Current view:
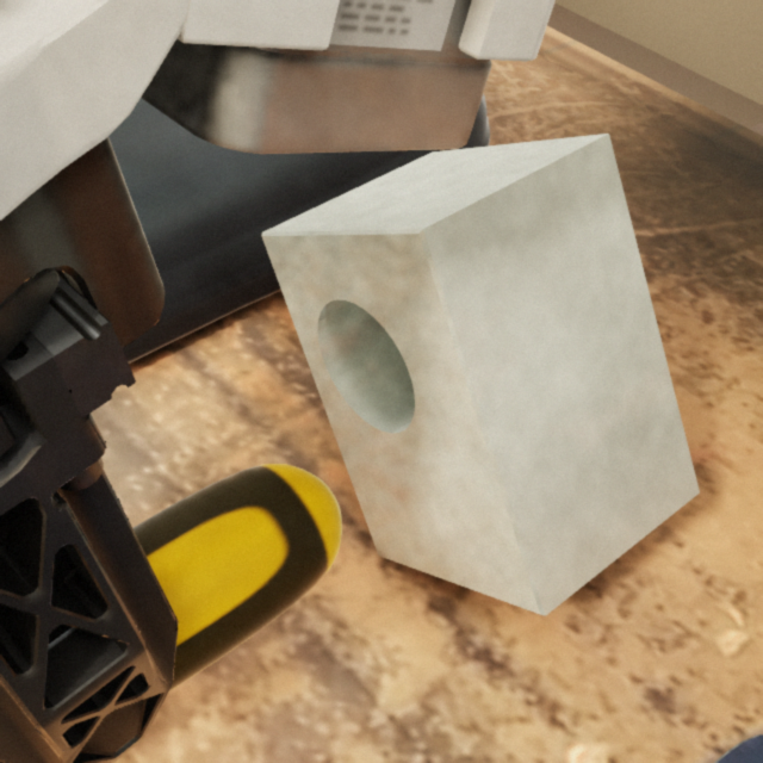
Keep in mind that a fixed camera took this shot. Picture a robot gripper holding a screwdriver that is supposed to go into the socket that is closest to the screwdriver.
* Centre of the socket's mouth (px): (364, 367)
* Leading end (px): (327, 496)
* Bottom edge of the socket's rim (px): (403, 431)
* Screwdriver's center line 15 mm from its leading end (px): (260, 539)
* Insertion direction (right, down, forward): [0.75, -0.44, 0.50]
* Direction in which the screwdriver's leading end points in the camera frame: [0.76, -0.44, 0.48]
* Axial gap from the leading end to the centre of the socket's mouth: 15.2 mm
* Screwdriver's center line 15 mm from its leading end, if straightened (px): (260, 539)
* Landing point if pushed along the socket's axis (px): (391, 456)

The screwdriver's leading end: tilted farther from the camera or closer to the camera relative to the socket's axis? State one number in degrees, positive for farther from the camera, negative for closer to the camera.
-1.0

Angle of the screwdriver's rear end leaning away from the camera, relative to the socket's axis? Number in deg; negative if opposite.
1.0

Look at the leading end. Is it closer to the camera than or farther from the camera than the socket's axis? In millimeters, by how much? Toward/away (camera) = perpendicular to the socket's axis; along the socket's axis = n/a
8.9 mm farther

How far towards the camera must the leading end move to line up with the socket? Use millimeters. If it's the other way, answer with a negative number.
8.9
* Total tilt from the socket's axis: 1.0 deg
